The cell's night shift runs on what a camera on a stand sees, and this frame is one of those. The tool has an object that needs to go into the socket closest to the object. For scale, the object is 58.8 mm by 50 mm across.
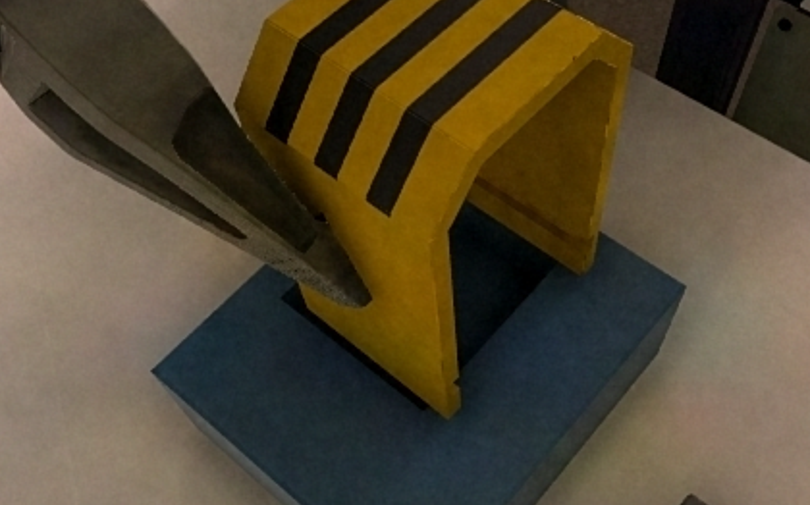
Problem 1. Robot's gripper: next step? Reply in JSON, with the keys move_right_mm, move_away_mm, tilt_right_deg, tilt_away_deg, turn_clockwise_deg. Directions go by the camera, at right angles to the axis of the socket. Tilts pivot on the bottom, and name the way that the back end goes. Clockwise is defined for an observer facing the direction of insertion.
{"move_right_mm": -6.7, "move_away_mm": 5.8, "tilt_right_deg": 1, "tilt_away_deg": -2, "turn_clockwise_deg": -1}
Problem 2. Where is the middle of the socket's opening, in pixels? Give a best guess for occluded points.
[424, 275]
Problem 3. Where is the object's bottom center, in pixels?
[450, 286]
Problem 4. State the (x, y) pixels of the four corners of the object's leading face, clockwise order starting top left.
[306, 307], [452, 172], [593, 265], [448, 420]
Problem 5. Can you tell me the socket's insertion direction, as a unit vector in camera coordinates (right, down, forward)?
[0.05, 0.45, 0.89]
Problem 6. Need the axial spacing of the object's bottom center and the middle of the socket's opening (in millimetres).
3
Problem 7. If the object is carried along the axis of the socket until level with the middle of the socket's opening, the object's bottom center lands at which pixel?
[450, 291]
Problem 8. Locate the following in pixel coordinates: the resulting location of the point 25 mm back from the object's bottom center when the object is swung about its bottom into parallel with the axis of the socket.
[447, 234]
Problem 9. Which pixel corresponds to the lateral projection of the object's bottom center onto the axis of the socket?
[423, 269]
